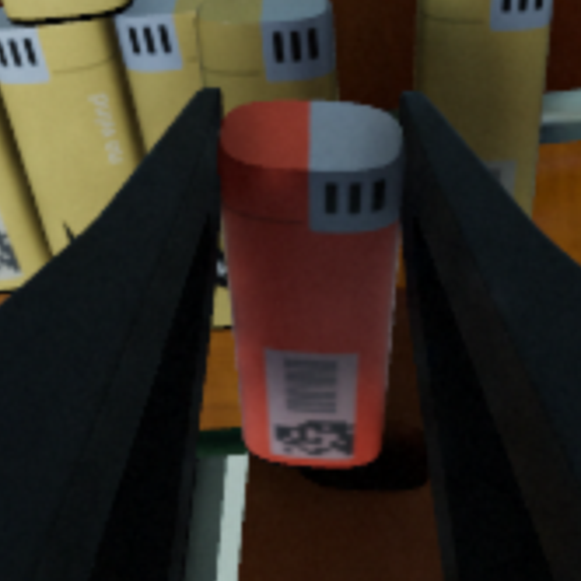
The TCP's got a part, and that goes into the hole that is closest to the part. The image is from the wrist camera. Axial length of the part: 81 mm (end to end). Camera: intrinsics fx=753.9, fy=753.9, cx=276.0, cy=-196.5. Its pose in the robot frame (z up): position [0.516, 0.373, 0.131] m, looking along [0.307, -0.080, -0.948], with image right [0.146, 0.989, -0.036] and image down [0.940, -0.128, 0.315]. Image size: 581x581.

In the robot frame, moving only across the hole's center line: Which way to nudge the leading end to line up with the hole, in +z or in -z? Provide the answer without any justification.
-z

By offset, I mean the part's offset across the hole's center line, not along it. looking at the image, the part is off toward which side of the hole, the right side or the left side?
the left side

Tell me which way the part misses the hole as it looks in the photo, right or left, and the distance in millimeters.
Left, 9.3 millimeters

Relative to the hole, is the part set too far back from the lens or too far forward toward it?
Too far forward toward the lens, 3.0 mm.

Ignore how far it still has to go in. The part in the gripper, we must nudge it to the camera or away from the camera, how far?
Away from the camera, 3.0 mm.

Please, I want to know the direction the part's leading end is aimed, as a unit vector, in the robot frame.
[0.98, -0.12, -0.18]

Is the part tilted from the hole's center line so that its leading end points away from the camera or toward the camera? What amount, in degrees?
away, 10.2°

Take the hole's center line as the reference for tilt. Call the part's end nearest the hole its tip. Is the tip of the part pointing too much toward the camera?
No

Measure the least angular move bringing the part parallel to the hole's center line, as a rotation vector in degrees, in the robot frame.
[-1, -10, 1]

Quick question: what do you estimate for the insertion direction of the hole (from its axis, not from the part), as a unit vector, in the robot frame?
[0.99, -0.11, 0.00]
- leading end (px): (312, 431)
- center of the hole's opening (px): (363, 452)
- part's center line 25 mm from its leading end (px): (311, 359)
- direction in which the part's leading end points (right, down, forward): [0.03, 0.88, 0.48]
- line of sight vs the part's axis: 21.6°

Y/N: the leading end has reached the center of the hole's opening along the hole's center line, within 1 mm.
no
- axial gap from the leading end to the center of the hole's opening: 10.0 mm
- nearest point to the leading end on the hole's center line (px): (363, 415)
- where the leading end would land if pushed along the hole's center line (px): (313, 469)
